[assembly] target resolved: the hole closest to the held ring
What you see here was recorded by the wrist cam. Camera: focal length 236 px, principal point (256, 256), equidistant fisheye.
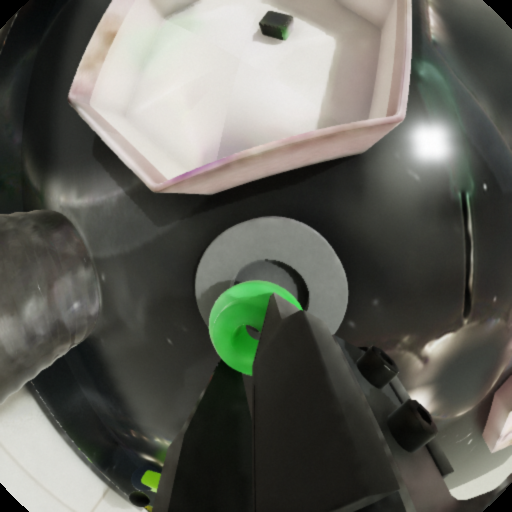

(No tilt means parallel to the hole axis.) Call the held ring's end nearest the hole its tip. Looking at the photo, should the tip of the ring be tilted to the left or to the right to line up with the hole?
To the left.
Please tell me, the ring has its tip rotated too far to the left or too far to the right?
Too far to the right.
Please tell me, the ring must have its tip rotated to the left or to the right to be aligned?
To the left.
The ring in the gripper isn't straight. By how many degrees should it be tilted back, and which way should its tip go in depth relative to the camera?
7.2°, tip toward the camera
